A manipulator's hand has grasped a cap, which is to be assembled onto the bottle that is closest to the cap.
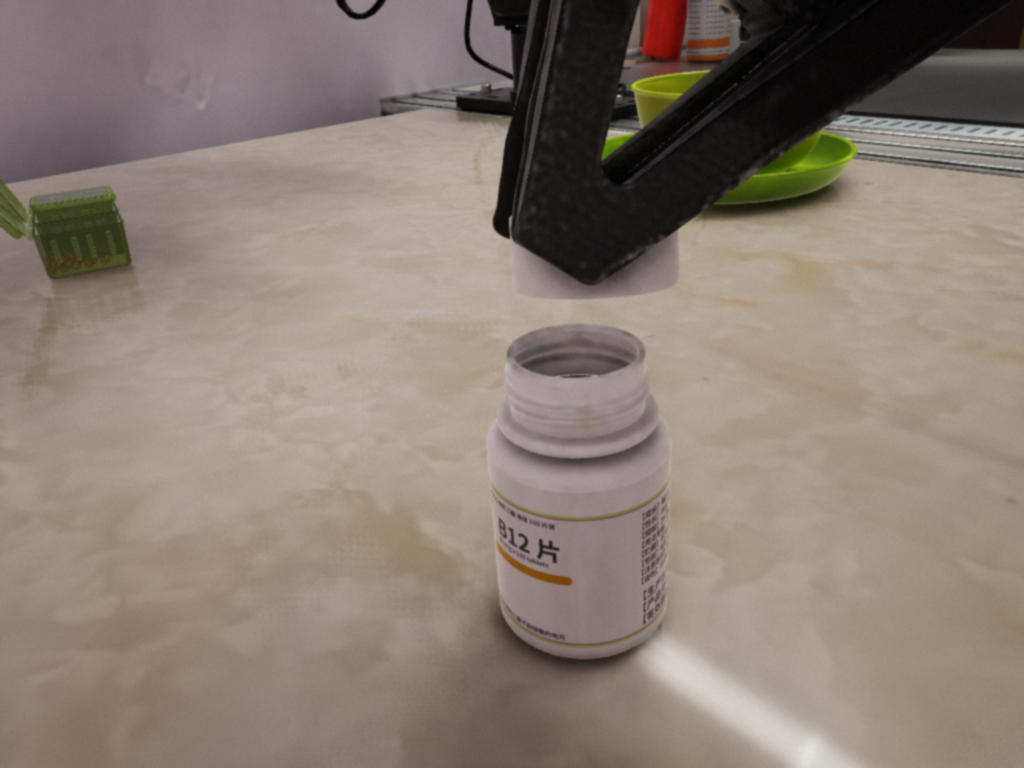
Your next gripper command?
Swing the cap's top 11° toward the viewer, pivoting on its bottom. Shift the cap 3.7 mm to the left and 4.0 mm toward the viewer. Then guide it straight on.
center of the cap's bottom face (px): [595, 284]
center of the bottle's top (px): [575, 349]
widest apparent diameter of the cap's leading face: 167 px
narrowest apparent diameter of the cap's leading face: 26 px
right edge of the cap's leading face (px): [679, 280]
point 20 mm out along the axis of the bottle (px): [572, 238]
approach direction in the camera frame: [0.06, 0.89, 0.45]
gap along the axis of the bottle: 10.3 mm
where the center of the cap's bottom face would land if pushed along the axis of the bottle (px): [596, 339]
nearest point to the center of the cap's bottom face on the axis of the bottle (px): [573, 293]
